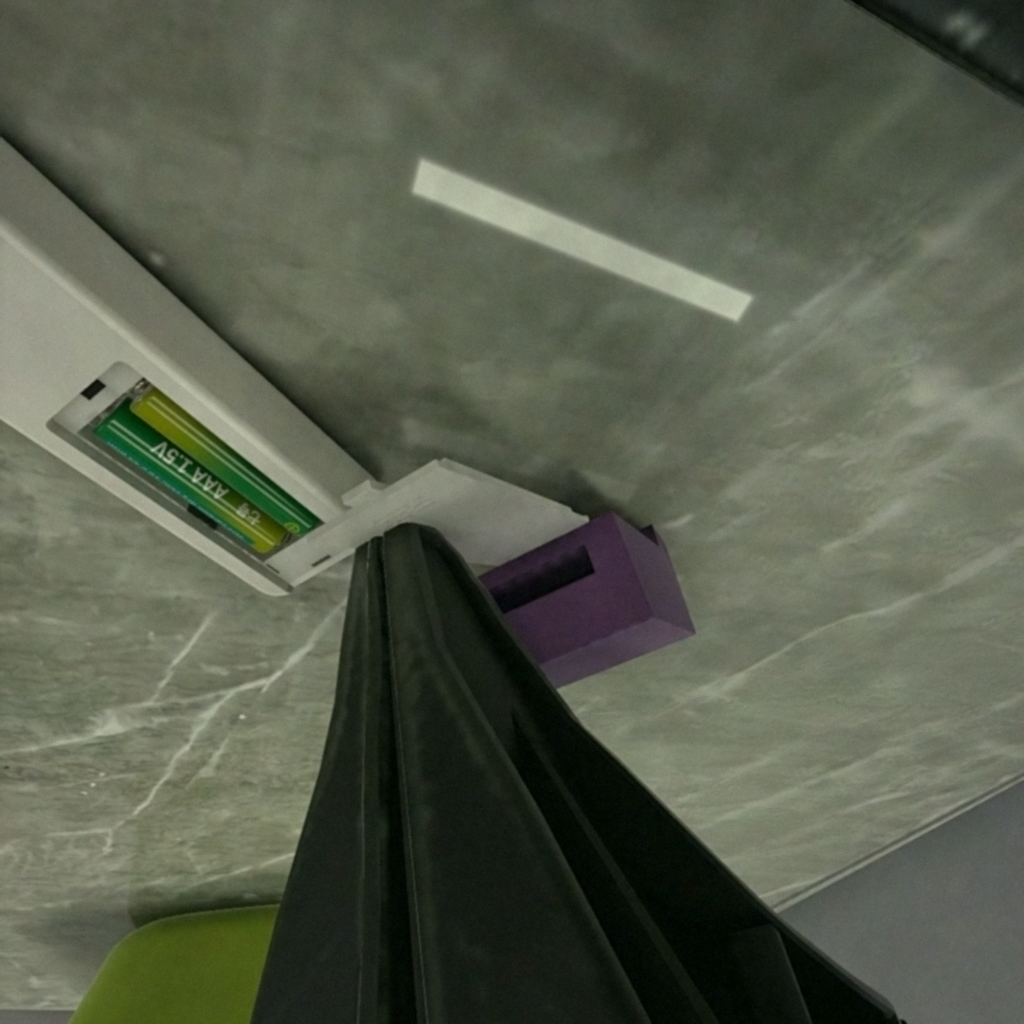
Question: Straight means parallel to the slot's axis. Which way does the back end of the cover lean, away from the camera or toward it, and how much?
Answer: Toward the camera, 6 degrees.

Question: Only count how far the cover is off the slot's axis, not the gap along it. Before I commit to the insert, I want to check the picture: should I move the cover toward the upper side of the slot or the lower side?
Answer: Move it toward the lower side in the picture.

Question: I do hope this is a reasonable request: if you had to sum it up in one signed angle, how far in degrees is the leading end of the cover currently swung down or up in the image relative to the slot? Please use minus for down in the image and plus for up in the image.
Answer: +6°

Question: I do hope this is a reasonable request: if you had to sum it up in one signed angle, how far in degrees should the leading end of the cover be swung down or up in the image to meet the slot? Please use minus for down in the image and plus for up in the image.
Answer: -6°

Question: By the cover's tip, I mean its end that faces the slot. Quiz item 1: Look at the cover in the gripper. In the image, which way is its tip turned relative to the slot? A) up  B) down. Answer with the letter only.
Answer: A
